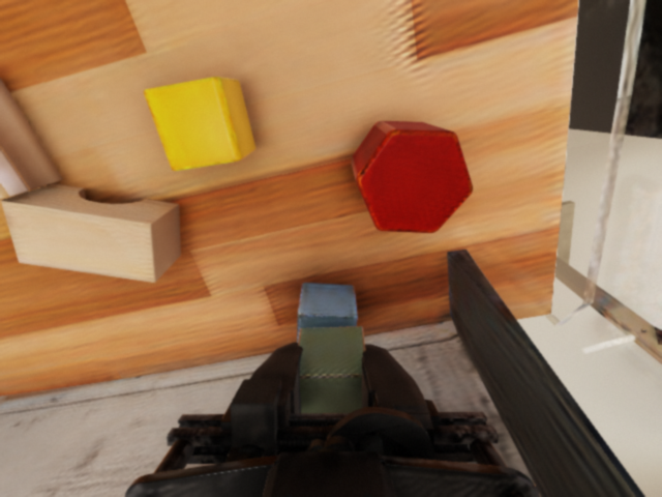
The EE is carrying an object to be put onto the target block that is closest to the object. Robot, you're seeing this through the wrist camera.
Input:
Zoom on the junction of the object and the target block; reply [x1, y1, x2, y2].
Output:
[260, 270, 410, 420]
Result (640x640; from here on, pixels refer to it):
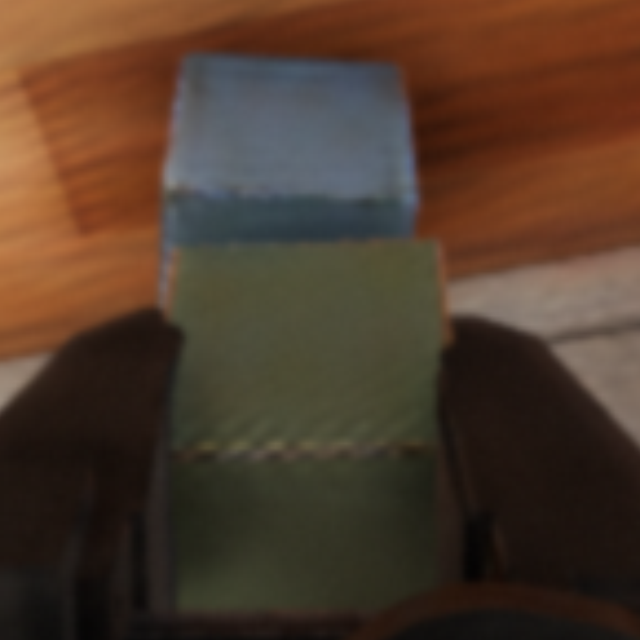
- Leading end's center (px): (312, 340)
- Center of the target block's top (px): (282, 294)
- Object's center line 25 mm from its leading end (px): (309, 522)
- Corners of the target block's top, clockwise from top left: (159, 185), (420, 200), (396, 393), (155, 381)
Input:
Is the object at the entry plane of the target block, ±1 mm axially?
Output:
No
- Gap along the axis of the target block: 5.3 mm
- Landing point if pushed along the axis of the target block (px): (312, 308)
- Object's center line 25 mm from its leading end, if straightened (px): (311, 523)
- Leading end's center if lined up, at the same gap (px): (281, 326)
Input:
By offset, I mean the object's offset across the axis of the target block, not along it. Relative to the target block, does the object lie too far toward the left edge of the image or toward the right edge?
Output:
It lies too far toward the right edge.
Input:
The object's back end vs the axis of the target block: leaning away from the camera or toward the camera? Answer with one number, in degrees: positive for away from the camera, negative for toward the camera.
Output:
0
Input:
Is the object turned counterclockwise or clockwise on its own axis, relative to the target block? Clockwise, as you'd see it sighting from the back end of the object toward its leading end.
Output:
Counterclockwise
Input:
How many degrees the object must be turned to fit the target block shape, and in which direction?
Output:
7° clockwise
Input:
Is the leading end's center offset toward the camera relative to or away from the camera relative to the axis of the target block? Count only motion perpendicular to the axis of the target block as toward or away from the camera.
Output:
Away
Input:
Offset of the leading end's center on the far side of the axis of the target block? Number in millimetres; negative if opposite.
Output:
2.1
